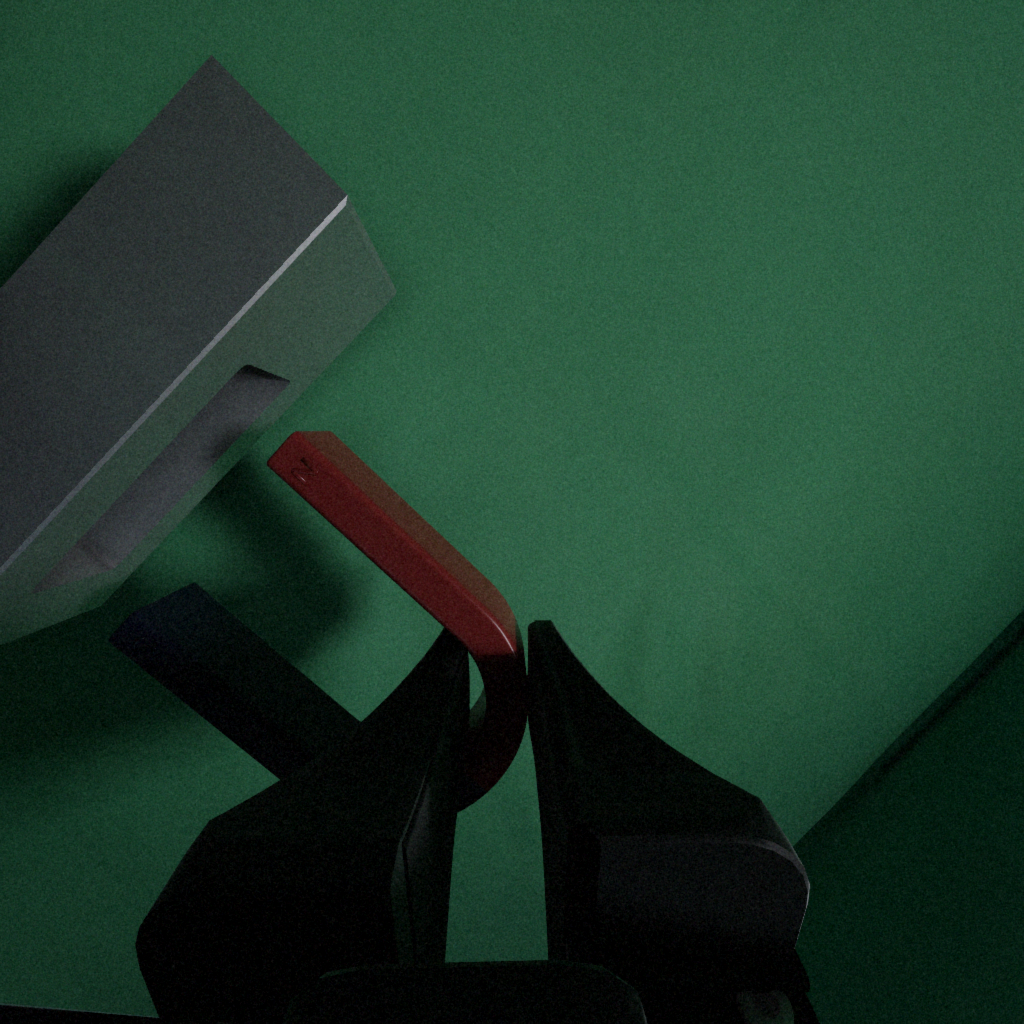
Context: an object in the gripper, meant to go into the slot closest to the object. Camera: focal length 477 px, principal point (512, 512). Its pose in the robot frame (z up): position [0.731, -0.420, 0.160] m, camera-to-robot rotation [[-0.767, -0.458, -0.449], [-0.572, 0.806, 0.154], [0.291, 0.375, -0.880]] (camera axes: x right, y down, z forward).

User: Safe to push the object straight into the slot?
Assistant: No. Turn the object 3.9 deg clockwise, as seen from its rear end. Move the object 1 mm toward the top of the picture and 4 mm to the near side. Then slide it straight in.

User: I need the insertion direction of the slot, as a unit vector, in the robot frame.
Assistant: [0.92, -0.17, -0.35]

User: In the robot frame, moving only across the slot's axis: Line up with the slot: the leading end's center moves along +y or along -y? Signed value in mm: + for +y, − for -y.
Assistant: -3

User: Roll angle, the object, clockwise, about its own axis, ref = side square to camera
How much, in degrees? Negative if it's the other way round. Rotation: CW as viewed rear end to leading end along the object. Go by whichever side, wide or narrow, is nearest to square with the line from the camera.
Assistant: -29.1

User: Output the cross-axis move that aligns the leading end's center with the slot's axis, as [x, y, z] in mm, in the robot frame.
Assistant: [0.7, -2.5, 3.1]

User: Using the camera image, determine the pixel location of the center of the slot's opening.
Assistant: (172, 478)

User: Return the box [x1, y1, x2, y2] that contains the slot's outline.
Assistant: [26, 362, 291, 595]

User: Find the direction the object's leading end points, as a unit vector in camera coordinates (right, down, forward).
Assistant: [-0.71, -0.69, -0.13]

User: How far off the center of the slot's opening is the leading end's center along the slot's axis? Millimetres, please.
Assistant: 13 mm

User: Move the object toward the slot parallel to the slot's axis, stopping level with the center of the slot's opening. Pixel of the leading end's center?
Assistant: (175, 485)

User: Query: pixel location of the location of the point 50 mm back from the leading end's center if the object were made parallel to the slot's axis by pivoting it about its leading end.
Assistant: (396, 678)

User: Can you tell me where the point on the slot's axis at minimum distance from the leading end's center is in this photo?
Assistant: (222, 522)
